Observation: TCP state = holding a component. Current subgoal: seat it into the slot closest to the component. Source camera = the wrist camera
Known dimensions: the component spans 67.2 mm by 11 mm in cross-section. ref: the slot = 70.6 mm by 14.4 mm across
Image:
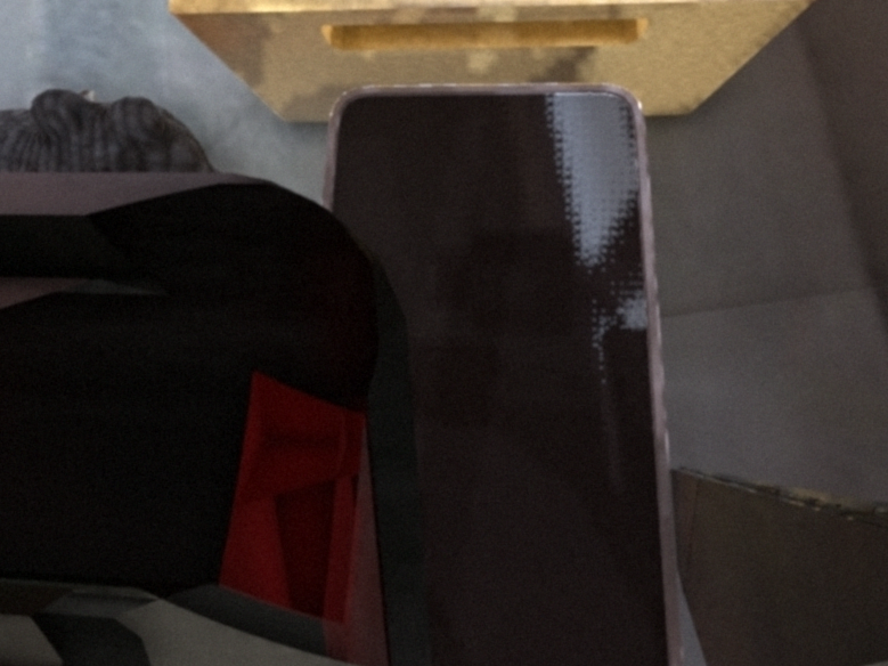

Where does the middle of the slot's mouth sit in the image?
[482, 35]
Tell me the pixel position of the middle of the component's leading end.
[483, 90]
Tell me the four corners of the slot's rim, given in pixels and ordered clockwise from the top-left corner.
[318, 25], [651, 18], [635, 44], [333, 50]
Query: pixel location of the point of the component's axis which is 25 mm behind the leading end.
[482, 201]
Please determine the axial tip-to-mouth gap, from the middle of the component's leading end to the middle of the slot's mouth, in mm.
12.3
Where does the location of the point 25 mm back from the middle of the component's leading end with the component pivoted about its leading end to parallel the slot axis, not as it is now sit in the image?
[485, 202]
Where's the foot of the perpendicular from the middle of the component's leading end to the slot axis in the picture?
[483, 88]
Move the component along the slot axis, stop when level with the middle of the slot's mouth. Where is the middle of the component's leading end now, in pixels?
[482, 39]
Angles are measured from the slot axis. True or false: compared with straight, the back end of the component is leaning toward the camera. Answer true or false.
true
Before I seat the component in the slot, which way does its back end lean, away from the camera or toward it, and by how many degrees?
Toward the camera, by 4 degrees.
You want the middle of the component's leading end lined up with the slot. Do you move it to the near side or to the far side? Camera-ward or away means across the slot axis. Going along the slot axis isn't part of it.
near side
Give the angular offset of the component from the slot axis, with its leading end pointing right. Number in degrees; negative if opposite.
1
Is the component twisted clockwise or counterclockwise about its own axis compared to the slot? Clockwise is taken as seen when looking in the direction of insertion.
counterclockwise
